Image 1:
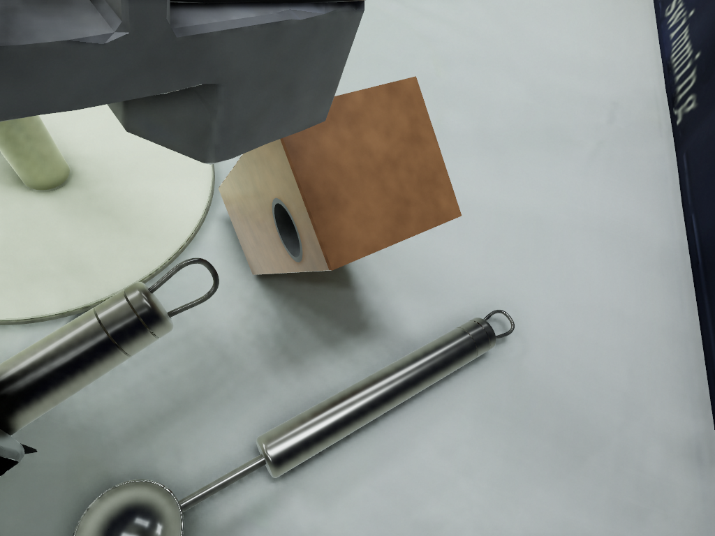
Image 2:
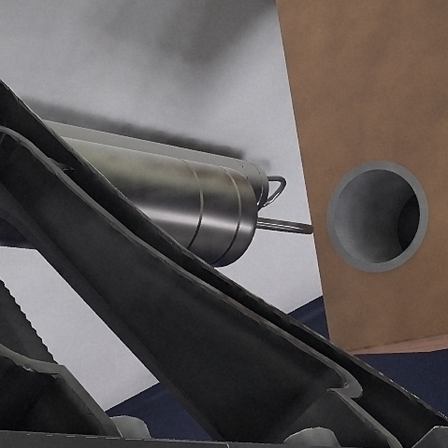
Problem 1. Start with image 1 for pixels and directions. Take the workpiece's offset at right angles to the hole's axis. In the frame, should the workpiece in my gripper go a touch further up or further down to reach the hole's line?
up
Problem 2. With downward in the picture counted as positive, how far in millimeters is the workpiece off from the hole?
+3 mm
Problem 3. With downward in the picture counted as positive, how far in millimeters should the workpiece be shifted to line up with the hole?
-3 mm
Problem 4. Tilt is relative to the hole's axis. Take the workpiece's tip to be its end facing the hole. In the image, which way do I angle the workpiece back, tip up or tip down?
Tip down
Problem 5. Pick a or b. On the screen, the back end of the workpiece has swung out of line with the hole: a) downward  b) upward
a
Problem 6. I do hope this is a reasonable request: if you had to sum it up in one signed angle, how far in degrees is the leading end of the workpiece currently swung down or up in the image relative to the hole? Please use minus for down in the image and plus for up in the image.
+12°
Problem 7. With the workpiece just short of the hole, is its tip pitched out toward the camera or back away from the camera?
Out toward the camera
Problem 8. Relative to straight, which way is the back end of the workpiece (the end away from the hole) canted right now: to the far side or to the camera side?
Far side
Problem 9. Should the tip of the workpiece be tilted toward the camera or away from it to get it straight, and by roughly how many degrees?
Away from the camera, 4°
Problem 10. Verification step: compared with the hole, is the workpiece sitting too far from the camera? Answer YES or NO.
NO
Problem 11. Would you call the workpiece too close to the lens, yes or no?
Yes
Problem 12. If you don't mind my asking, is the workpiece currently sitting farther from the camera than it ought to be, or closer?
closer
